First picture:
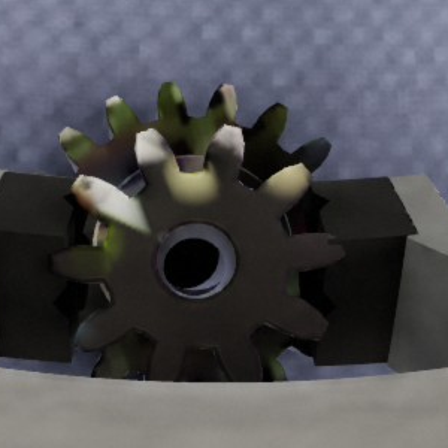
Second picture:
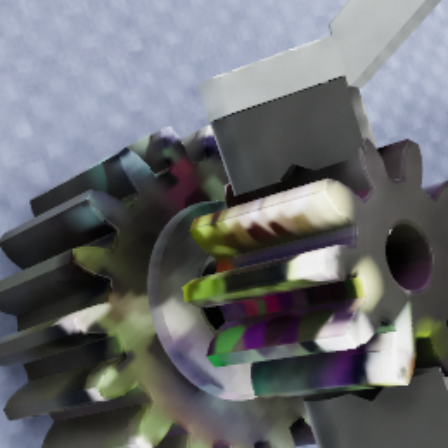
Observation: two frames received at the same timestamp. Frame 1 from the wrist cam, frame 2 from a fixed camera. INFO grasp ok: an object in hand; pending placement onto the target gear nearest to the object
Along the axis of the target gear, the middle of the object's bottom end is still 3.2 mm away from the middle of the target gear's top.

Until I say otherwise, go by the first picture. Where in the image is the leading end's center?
[194, 266]

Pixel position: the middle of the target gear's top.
[194, 248]

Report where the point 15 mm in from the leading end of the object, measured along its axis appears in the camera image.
[195, 263]

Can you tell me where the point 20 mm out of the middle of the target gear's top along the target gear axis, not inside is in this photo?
[207, 240]

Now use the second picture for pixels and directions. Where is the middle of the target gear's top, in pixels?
[238, 295]

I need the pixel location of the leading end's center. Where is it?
[268, 286]

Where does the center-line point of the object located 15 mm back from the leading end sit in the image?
[348, 270]

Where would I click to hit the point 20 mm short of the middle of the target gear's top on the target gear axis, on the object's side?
[342, 264]

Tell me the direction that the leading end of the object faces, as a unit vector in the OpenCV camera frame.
[-0.63, 0.21, 0.75]

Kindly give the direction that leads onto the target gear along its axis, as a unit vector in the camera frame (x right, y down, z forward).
[-0.61, 0.27, 0.74]

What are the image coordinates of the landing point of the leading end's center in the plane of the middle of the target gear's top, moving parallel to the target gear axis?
[252, 291]

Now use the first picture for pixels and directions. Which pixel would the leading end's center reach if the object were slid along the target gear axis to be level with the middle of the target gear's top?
[192, 267]

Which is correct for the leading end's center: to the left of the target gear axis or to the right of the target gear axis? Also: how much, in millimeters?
0.3 mm left

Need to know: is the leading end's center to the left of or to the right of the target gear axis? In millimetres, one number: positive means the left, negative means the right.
+0.3

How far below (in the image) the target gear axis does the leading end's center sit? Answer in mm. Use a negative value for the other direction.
+2.7

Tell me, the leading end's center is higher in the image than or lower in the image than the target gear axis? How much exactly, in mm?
2.7 mm lower

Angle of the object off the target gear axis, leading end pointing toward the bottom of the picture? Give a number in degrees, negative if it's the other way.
+0.4

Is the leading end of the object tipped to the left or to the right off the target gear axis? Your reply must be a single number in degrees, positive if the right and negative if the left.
+3.6

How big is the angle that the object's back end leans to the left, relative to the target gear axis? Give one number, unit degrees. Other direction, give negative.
+3.6

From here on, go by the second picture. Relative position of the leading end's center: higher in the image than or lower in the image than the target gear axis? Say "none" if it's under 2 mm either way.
none
